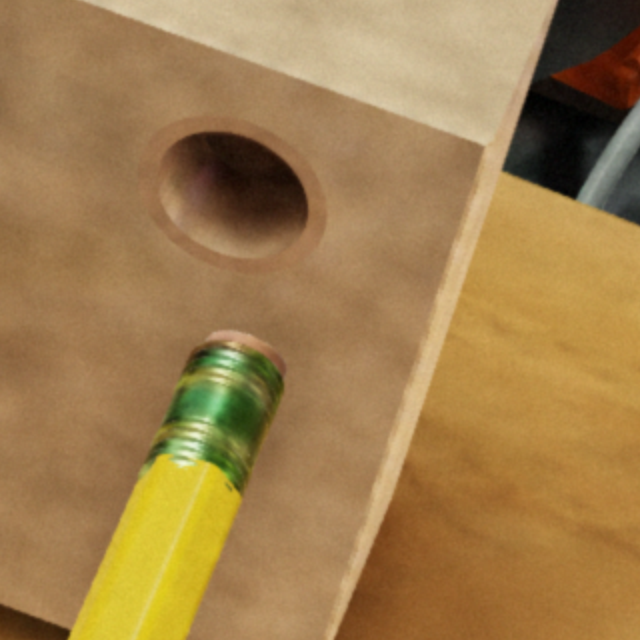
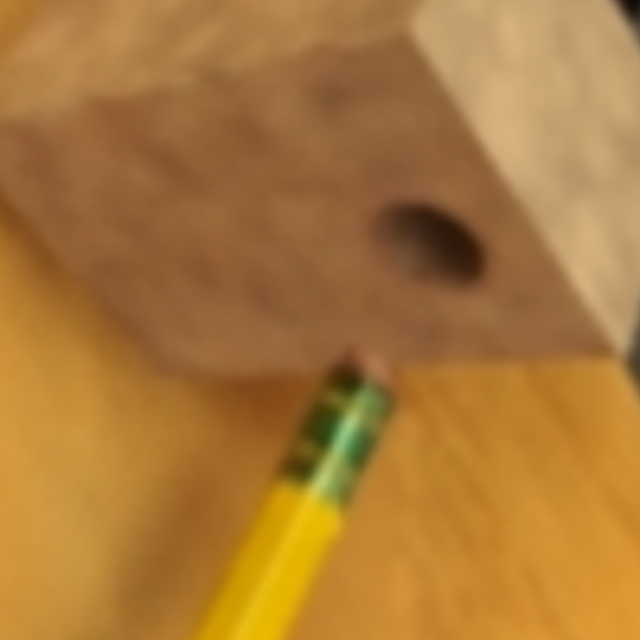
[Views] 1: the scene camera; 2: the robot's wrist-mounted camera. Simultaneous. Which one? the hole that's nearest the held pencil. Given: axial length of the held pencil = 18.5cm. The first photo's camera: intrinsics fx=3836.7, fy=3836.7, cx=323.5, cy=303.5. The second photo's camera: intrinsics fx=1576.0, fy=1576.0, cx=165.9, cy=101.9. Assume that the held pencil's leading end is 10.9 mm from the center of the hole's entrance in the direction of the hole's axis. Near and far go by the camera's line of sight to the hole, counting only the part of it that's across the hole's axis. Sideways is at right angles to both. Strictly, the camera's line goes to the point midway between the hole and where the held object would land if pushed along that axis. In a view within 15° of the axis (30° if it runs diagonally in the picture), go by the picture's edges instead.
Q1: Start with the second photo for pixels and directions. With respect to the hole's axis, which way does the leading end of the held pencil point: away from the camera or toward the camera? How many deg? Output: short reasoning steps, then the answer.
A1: Leading end at (374, 361)
30 mm back along its center line: (256, 594)
If it were straight, that would be at (270, 591)
The difference has a component of 9.0 px away from the camera
At about 4.14 px/mm, that's 9.0 / 4.14 = 2.2 mm
Its tail end leans asin(2.2 / 30) = 4° that way, so its leading end points toward the camera
Answer: Toward, 4°
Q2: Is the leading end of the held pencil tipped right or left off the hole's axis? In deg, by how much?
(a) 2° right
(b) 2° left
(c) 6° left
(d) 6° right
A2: a
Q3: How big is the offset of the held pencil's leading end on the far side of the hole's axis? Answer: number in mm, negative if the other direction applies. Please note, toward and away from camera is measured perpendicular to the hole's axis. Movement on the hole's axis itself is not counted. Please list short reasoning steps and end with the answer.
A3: The second photo: leading end at (374, 361), hole at (428, 246)
The first photo: leading end at (249, 348), hole at (232, 195)
Let g be the gap along the axis, d the offset away from the second photo's camera, and s the offset to the right in the second photo
s ≈ -0.1 mm
In the second photo it looks 14.2 mm out along the axis: 0.8 g + 0.61 d = 14.2
In the first photo it looks 7.4 mm across the axis (right is positive): 0.81 d + 0.59 s = 7.4
Solving: g = 10.7 mm, d = 9.2 mm
Answer: 9.2
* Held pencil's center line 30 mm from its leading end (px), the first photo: (148, 588)
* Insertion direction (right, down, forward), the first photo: [0.26, -0.57, 0.78]
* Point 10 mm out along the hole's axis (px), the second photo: (397, 313)
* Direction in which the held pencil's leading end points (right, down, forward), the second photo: [0.47, -0.70, 0.54]
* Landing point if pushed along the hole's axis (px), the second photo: (407, 289)
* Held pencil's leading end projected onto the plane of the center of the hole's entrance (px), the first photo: (283, 276)
